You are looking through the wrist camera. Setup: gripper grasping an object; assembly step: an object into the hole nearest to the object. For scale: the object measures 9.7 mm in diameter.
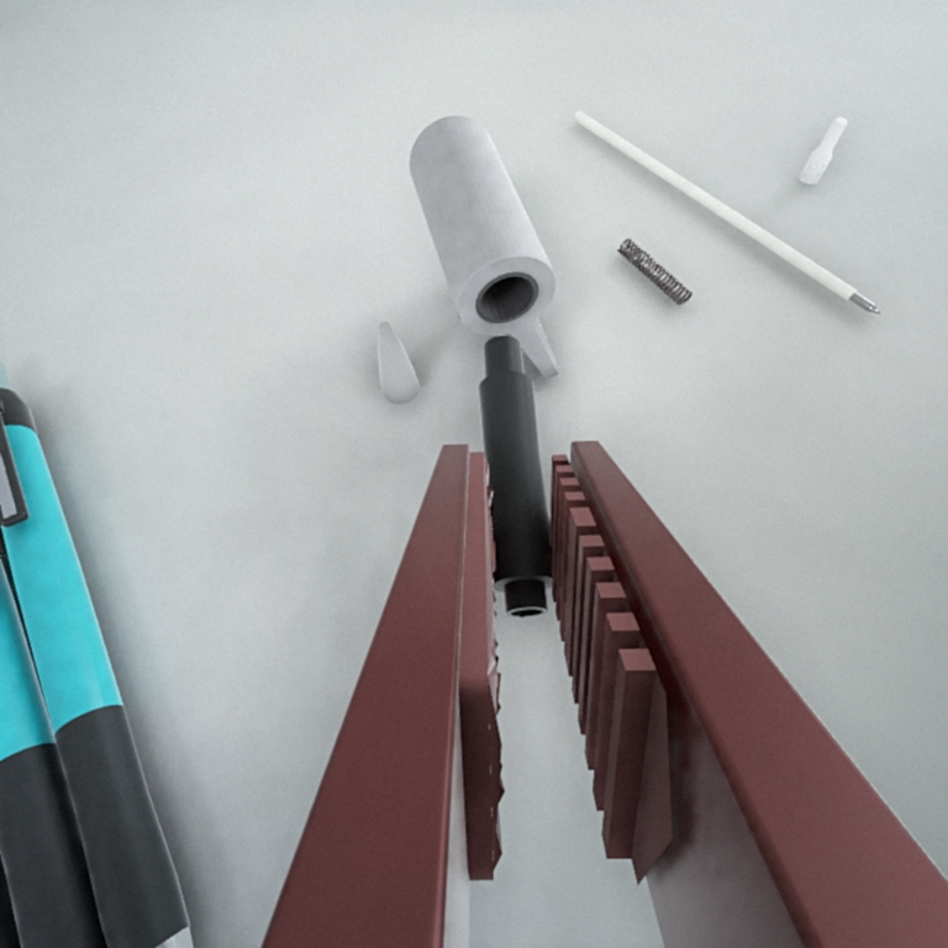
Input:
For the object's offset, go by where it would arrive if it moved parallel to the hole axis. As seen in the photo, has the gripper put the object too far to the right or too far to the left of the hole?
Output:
It has put it too far to the left.

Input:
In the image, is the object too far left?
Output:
Yes

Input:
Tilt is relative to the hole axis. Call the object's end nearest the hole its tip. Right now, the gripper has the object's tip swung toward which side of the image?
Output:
Right

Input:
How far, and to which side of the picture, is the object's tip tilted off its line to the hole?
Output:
12° to the right

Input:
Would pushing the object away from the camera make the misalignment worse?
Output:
Yes
